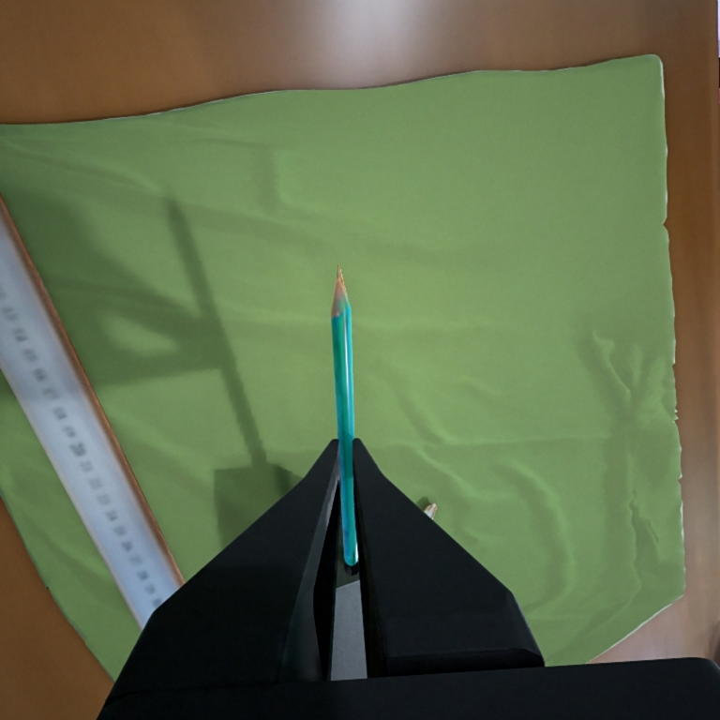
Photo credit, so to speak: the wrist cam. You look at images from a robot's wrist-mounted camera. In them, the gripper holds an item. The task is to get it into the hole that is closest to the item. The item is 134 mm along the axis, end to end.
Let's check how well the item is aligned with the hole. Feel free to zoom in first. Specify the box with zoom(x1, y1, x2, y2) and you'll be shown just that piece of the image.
zoom(300, 480, 420, 600)
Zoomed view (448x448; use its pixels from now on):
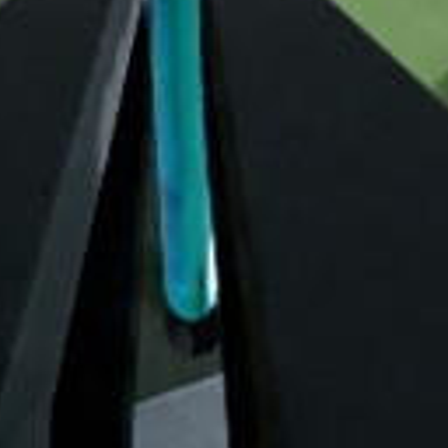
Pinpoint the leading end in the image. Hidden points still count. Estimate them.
(190, 293)
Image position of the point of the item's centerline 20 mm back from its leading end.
(185, 182)
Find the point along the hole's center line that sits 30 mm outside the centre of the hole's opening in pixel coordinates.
(187, 109)
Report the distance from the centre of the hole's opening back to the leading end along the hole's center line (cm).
0.29
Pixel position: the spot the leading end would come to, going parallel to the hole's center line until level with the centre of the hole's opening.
(191, 313)
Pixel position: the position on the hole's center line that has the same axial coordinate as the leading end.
(192, 305)
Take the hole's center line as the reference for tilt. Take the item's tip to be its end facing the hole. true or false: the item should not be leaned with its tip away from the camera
true
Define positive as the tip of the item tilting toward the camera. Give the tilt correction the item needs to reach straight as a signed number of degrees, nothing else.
13
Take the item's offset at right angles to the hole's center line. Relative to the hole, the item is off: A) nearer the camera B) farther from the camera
B
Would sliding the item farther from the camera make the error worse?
Yes
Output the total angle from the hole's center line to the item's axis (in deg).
13
